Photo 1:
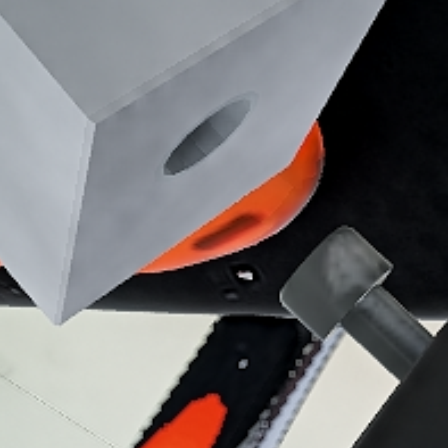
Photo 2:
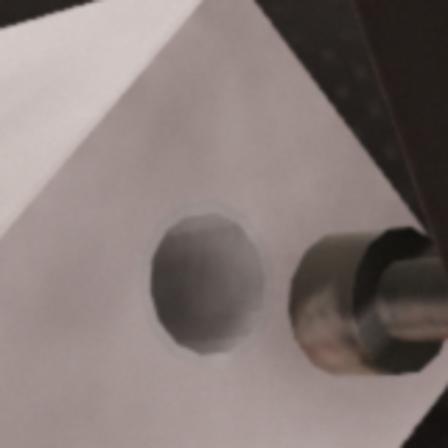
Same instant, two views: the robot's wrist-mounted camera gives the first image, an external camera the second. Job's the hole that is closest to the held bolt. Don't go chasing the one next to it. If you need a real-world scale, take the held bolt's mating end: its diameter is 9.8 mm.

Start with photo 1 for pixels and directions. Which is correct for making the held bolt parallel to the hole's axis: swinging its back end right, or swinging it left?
Left
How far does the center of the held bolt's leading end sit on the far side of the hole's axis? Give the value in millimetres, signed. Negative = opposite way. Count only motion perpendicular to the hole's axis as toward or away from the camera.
3
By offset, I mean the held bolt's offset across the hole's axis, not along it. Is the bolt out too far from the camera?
Yes
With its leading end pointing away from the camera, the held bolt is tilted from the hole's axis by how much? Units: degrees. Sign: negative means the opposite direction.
0.7
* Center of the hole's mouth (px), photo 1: (207, 137)
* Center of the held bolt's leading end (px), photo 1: (311, 261)
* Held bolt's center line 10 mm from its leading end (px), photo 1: (389, 333)
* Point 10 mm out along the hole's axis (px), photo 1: (278, 221)
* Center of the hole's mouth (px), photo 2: (208, 283)
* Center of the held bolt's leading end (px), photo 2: (333, 304)
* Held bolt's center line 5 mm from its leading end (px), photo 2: (391, 301)
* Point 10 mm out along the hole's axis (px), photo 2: (300, 271)
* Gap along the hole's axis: 14 mm
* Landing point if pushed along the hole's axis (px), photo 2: (198, 320)
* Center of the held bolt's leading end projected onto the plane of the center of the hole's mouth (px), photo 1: (212, 143)
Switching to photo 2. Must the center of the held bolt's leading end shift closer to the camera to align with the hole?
No
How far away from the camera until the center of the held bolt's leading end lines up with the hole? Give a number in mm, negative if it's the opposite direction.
1
